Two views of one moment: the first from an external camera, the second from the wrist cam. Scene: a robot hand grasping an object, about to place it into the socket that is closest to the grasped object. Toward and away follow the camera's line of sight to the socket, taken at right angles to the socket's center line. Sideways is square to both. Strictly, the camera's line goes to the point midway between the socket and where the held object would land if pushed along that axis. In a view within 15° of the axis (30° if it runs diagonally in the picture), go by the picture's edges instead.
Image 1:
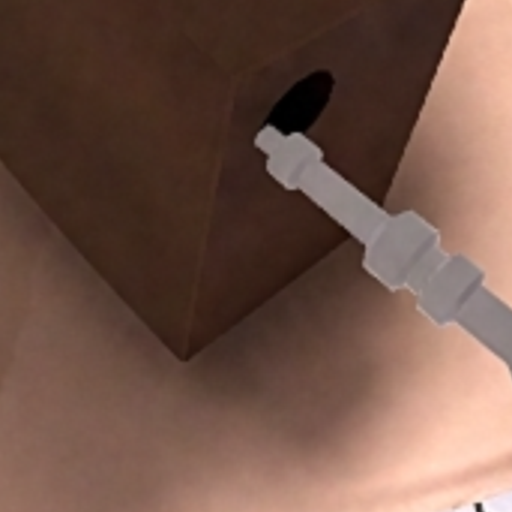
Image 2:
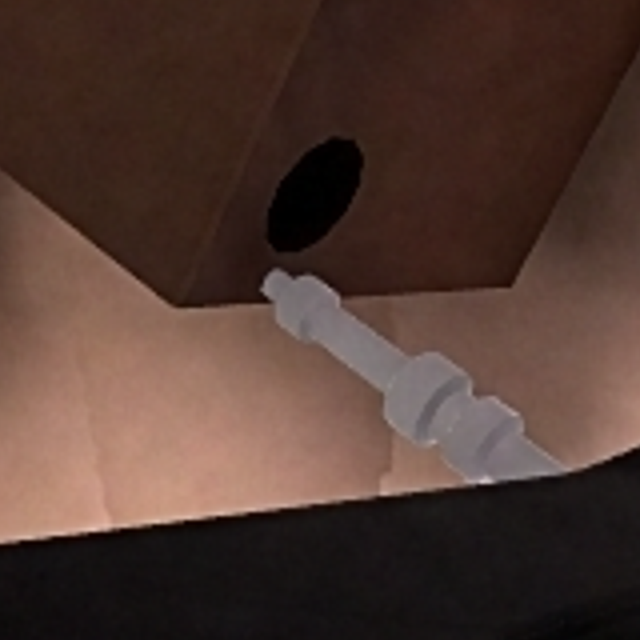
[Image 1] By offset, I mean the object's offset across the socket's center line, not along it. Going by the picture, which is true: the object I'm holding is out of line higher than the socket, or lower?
lower
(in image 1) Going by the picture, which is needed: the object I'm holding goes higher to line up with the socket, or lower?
higher
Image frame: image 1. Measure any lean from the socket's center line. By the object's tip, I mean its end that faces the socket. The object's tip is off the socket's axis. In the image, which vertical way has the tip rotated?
Down
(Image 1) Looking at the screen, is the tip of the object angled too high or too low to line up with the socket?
Too low
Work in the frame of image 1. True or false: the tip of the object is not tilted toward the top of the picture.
True
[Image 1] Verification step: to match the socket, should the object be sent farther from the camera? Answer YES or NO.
YES
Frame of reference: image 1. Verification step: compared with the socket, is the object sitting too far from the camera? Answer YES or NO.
NO
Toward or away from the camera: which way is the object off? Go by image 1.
Toward the camera
